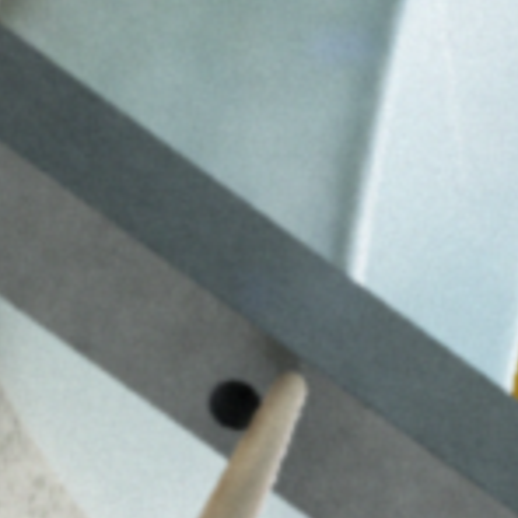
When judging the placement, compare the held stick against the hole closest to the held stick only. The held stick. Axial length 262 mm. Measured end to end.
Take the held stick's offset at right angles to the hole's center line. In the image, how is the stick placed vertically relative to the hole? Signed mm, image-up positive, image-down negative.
+3.5 mm
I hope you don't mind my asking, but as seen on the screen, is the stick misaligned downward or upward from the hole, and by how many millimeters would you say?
Upward, 3.5 mm
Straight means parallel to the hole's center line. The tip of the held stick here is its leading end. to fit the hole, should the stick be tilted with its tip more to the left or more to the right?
right
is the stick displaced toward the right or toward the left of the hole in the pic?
toward the right
